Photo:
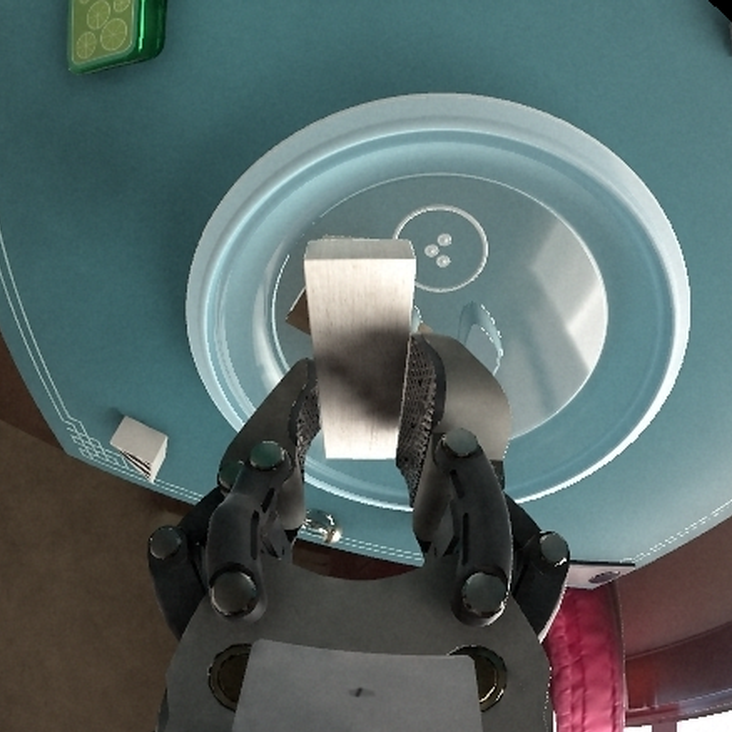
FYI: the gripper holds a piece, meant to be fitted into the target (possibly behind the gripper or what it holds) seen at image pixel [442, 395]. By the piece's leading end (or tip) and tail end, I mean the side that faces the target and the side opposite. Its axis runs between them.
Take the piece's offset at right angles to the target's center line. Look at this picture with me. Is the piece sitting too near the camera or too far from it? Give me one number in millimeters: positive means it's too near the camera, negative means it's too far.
+27.9 mm

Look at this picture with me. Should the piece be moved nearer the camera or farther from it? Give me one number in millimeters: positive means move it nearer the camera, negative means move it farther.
-27.9 mm

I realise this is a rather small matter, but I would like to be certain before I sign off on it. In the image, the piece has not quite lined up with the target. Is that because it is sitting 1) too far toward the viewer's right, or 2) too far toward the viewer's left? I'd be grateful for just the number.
2

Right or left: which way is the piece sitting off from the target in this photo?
left

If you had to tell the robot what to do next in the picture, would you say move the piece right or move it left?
I'd say move it right.

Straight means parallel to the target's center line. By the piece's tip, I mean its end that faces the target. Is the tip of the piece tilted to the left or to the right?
The tip is tilted to the left.

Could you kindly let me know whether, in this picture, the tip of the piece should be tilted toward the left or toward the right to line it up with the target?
The tip should be tilted toward the right.
